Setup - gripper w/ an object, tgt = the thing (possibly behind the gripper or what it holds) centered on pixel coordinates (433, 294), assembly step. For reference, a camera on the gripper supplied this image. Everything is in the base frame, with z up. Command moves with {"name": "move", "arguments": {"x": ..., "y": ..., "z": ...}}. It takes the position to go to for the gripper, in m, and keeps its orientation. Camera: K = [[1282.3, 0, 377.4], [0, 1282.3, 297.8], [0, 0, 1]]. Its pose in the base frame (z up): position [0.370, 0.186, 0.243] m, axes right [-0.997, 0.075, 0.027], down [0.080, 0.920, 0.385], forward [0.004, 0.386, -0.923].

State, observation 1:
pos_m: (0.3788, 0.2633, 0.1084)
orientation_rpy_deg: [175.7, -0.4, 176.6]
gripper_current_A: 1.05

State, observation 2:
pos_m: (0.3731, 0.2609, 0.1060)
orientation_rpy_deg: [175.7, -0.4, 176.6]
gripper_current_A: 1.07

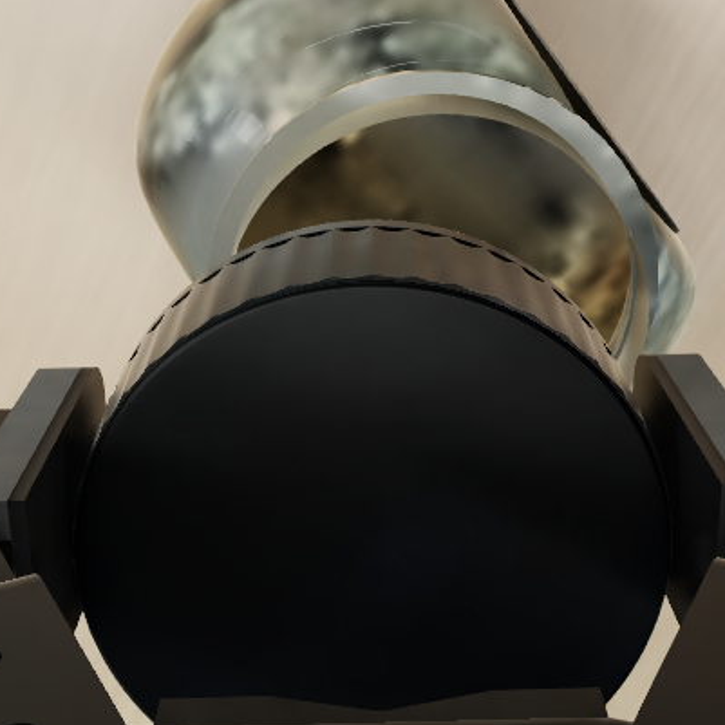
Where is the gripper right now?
(0.3731, 0.2609, 0.1060)

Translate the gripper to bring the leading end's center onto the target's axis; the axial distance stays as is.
{"name": "move", "arguments": {"x": 0.3631, "y": 0.2505, "z": 0.1060}}

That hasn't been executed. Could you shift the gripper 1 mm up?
{"name": "move", "arguments": {"x": 0.3731, "y": 0.2609, "z": 0.1070}}
